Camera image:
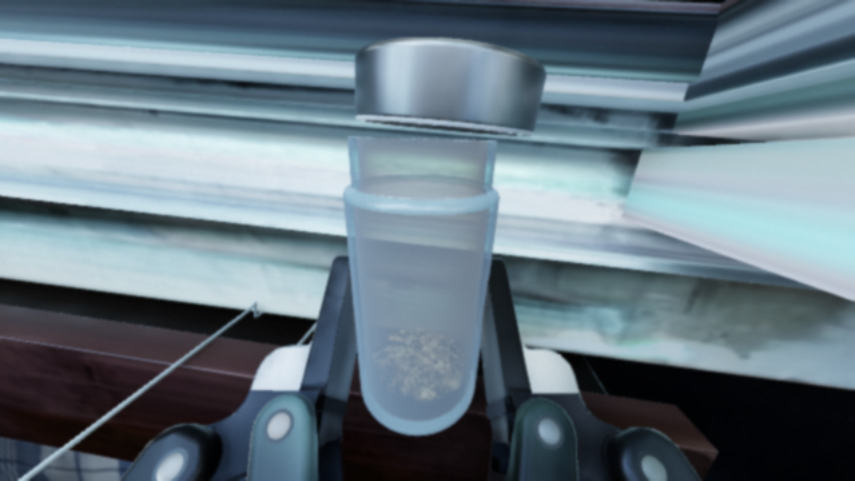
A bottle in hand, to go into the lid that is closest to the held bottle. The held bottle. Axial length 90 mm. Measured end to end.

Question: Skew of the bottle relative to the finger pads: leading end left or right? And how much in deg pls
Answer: 1° right
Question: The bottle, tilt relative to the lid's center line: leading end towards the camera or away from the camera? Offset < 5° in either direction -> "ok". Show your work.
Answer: If it were straight, the bottle would be seen about 90° from end-on
It's seen about 90° from end-on
Its tail end leans 90 - 90 = 0°
Answer: ok
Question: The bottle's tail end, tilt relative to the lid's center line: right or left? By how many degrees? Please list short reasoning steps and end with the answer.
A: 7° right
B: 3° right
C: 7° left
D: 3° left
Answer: Leading end at (423, 138)
50 mm back along its center line: (420, 299)
If it were straight, that would be at (411, 298)
The difference has a component of 9.1 px right
At about 3.0 px/mm, that's 9.1 / 3.0 = 3.0 mm
Its tail end leans asin(3.0 / 50) = 3° that way, so its leading end points left
Answer: B
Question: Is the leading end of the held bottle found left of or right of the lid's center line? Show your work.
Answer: Leading end at (423, 138), lid at (443, 128)
Gap along the axis ≈ 2.9 mm
Pushed straight in, it lands at (423, 126)
Its miss has a component of 19.8 px left
Scale that way ≈ 3.85 px/mm
Offset = 19.8 / 3.85 = 5.1 mm
Answer: Left
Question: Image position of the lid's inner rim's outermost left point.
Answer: (365, 121)
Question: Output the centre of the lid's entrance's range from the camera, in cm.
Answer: 7.4 cm
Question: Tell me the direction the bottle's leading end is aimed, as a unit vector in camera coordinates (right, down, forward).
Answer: [0.02, -0.93, -0.36]
